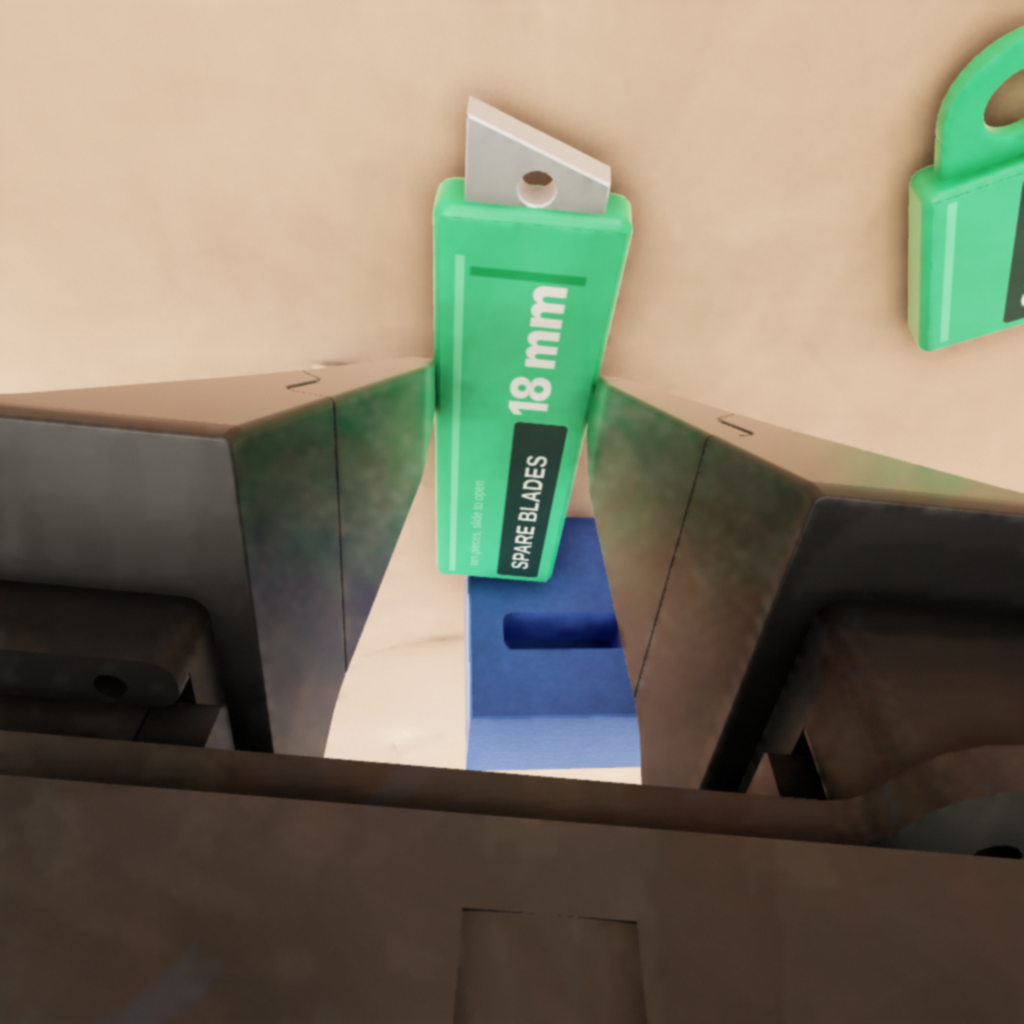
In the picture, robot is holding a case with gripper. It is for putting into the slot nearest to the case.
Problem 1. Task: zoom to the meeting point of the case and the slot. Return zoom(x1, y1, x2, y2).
zoom(270, 140, 860, 730)
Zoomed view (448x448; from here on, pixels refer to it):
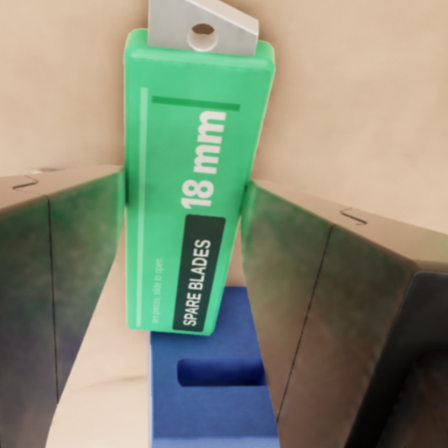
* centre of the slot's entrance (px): (223, 372)
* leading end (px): (170, 323)
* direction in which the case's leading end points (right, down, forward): [-0.08, 0.57, 0.82]
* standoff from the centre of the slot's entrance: 1 mm
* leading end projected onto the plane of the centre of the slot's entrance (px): (170, 325)

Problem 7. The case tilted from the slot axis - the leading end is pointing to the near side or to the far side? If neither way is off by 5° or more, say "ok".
ok

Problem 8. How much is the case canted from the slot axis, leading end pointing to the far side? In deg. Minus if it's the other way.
0

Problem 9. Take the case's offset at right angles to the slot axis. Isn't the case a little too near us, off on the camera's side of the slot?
No

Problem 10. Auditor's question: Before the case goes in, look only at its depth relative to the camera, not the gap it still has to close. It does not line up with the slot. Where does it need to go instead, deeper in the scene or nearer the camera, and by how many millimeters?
Nearer the camera, 12 mm

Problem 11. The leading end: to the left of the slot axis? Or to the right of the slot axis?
left

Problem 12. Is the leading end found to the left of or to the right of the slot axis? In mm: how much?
18 mm left

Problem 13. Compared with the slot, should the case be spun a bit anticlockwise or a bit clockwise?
anticlockwise

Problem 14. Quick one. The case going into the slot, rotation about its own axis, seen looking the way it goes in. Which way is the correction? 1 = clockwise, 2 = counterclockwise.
2
